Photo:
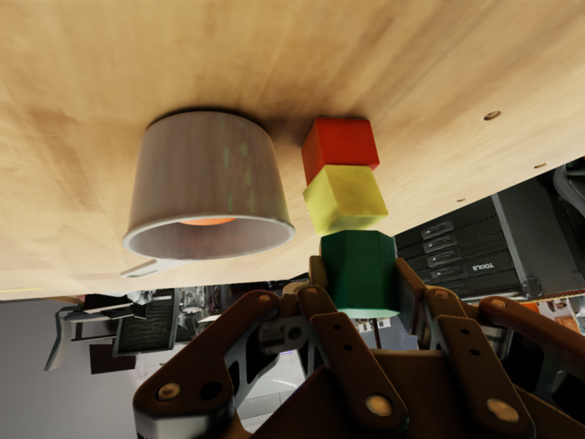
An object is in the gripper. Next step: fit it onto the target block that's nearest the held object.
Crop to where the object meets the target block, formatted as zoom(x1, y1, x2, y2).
zoom(270, 170, 440, 340)
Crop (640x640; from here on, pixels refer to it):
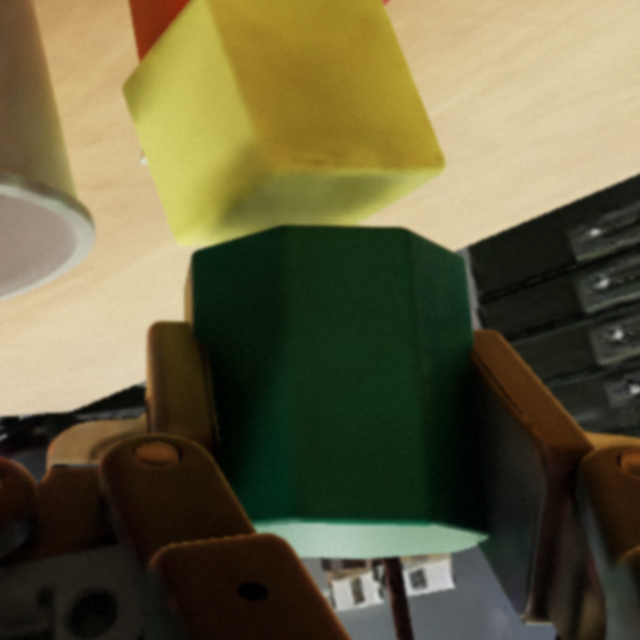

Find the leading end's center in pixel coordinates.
(318, 271)

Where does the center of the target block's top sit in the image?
(305, 214)

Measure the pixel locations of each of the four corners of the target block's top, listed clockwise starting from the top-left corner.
(174, 250), (272, 176), (453, 173), (330, 244)

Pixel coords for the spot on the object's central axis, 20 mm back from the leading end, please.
(326, 409)

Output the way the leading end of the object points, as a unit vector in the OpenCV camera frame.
[0.02, -0.92, 0.40]

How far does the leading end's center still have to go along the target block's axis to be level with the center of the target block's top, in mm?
8.8 mm

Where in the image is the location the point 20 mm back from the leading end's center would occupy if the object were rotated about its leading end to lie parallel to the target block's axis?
(344, 411)

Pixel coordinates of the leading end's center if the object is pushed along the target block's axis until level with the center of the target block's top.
(307, 212)

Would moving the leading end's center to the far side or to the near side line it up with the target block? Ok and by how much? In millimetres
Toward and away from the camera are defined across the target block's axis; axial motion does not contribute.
far side, 0.7 mm

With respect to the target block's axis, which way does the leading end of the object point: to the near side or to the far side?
far side

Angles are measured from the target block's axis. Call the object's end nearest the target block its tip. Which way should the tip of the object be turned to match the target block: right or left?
Left

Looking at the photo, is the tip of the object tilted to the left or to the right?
To the right.
